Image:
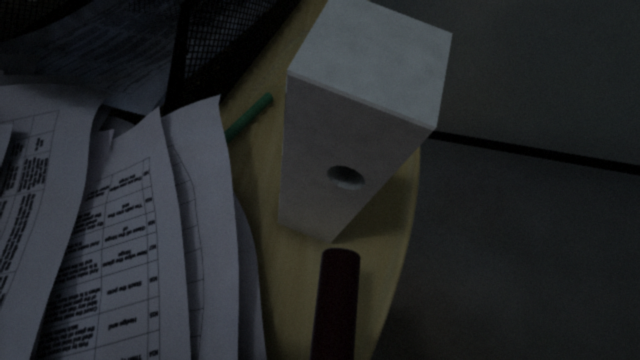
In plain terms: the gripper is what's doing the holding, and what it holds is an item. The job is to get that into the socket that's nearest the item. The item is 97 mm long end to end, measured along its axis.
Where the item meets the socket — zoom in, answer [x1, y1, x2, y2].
[190, 20, 530, 360]
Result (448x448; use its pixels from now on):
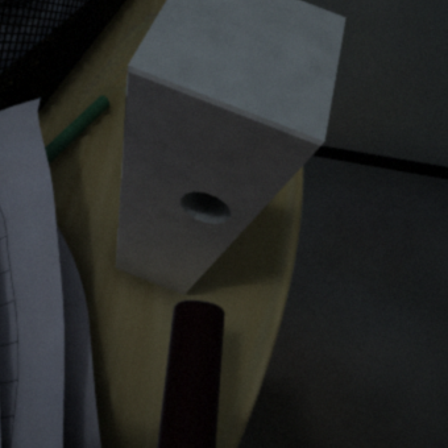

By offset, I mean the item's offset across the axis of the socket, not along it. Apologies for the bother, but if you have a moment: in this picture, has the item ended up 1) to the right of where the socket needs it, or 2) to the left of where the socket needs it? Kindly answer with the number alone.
1

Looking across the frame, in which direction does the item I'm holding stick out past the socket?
To the right.
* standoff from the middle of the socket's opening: 24.1 mm

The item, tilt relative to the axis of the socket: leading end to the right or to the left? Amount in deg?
12° left

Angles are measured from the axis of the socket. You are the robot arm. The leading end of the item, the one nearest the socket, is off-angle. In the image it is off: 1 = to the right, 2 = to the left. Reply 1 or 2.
2
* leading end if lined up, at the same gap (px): (174,299)
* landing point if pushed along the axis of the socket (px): (229,206)
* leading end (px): (199,302)

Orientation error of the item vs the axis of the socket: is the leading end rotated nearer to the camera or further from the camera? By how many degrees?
8° nearer

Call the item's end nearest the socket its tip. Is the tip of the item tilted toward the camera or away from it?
toward
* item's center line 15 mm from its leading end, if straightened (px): (176,379)
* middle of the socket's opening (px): (205,208)
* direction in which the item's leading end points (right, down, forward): [0.12, -0.93, 0.35]

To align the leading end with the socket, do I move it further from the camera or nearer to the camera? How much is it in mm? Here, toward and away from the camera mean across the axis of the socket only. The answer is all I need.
4.4 mm further

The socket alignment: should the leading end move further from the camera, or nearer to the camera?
further
